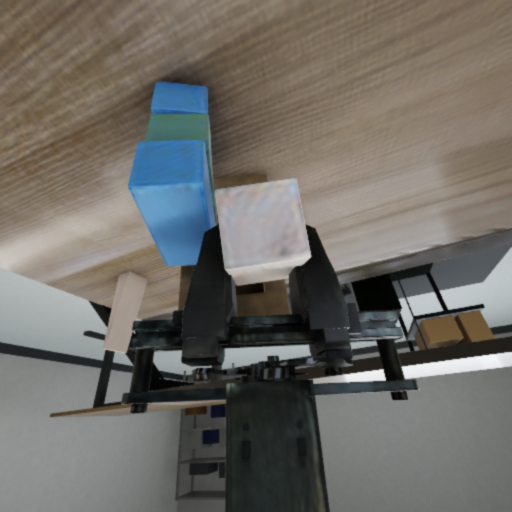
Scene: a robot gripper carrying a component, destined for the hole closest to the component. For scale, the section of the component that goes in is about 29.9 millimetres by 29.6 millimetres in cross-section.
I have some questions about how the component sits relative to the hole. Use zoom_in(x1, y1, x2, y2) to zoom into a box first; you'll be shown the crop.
zoom_in(110, 80, 360, 330)
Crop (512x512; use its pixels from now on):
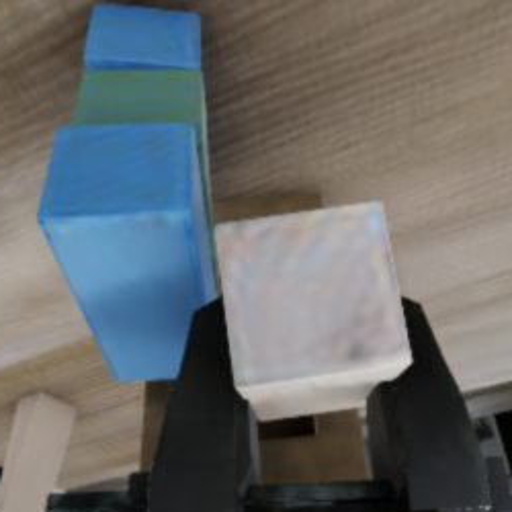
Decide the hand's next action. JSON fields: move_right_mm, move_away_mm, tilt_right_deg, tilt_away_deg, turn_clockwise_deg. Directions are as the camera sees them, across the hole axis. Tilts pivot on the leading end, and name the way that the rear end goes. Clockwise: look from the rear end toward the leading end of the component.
{"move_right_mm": -14.8, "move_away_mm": 3.8, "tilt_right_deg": 2, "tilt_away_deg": 21, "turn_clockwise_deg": 2}
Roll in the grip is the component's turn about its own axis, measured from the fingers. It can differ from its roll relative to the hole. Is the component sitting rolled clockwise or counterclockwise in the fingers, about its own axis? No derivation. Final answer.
Counterclockwise
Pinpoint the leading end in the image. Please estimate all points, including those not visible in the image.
(304, 361)
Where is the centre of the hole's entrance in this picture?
(257, 390)
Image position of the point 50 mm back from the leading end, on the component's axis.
(301, 310)
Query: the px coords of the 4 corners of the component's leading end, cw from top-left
(245, 318), (348, 303), (366, 406), (258, 422)
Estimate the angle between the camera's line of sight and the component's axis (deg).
11 degrees
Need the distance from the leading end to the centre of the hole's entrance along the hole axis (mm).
19 mm
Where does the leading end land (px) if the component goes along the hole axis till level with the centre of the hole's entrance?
(306, 394)
